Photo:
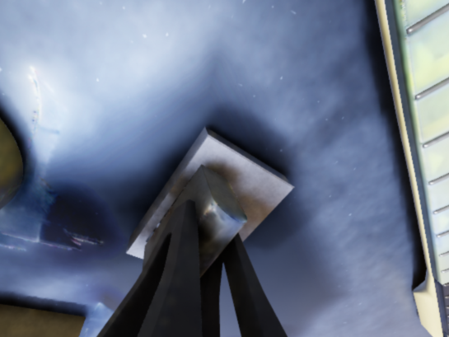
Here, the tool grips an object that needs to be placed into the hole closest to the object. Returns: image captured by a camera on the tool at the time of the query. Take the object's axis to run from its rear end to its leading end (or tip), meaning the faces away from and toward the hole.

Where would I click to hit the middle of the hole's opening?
(186, 213)

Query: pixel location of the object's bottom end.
(185, 213)

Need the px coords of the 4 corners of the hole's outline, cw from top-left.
(201, 164), (231, 180), (173, 252), (144, 242)

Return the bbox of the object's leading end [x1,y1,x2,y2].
[144, 164, 230, 254]

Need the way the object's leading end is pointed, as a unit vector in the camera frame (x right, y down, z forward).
[-0.17, -0.41, 0.90]

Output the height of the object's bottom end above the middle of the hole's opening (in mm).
3

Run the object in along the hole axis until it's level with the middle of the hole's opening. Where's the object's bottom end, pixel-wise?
(185, 210)

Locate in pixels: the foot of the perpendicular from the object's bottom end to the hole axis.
(186, 217)

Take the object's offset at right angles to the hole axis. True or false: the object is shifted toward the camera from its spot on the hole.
True

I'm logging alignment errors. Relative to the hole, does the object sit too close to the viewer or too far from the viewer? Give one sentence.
It sits too close to the viewer.

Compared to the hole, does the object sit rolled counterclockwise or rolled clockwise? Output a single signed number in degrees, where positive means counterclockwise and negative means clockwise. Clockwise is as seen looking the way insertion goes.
0

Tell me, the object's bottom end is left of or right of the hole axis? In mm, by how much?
0 mm

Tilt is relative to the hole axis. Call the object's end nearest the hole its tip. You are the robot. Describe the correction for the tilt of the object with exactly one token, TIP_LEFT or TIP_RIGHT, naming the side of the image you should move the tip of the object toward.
TIP_RIGHT
